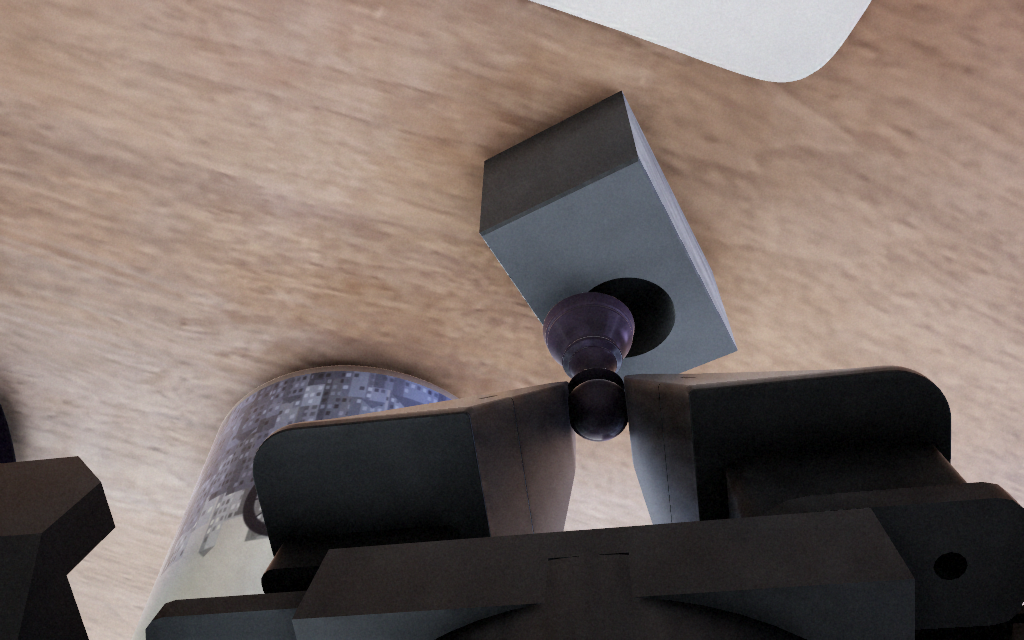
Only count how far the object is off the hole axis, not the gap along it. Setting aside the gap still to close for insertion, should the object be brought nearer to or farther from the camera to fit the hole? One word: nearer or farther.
farther

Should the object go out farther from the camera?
Yes

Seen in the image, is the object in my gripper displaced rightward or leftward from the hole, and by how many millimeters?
Leftward, 8.2 mm

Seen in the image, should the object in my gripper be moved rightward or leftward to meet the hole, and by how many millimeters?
Rightward, 8.2 mm
